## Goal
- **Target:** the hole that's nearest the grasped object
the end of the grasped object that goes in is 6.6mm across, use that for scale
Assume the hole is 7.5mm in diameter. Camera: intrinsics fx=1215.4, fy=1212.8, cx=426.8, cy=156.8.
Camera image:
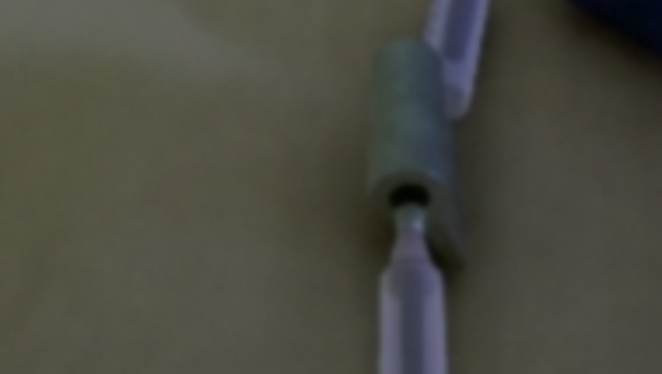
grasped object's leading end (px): x=409, y=214
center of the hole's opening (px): x=409, y=198
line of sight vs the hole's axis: 47°
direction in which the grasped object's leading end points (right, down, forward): [-0.03, -0.66, 0.75]
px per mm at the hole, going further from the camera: 3.9
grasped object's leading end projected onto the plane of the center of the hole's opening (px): x=409, y=205

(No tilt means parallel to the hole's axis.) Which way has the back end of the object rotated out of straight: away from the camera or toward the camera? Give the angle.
Toward the camera, 3°
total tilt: 3°
